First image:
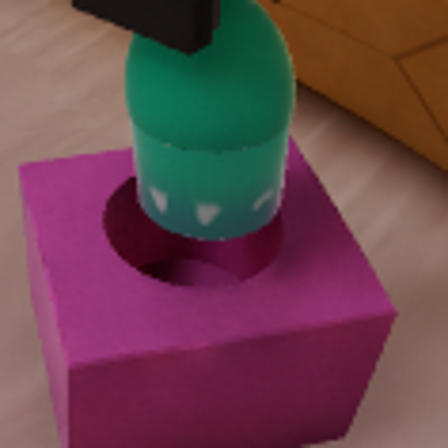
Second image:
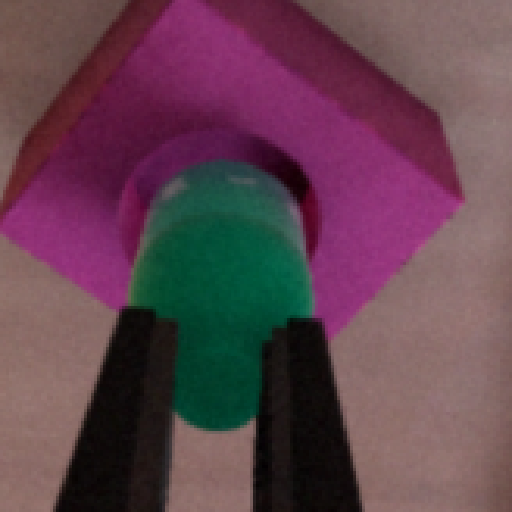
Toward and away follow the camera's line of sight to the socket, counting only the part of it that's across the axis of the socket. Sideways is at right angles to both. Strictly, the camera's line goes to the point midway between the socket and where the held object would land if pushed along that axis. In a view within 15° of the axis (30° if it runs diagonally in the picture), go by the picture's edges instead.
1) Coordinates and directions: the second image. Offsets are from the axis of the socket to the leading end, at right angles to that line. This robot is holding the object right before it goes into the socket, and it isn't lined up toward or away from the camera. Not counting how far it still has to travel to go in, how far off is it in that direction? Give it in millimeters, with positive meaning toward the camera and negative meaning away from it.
+3 mm

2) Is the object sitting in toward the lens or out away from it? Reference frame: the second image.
in

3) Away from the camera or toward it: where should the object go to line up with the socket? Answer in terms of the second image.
Away from it

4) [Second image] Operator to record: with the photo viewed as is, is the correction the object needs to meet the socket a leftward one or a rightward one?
Leftward

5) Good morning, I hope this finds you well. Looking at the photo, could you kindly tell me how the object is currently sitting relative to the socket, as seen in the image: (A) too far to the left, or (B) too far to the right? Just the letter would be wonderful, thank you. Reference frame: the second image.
B

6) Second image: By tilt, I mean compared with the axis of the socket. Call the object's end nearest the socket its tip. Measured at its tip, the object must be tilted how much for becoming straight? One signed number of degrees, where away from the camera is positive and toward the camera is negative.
+4°

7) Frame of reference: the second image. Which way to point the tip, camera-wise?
Away from the camera.
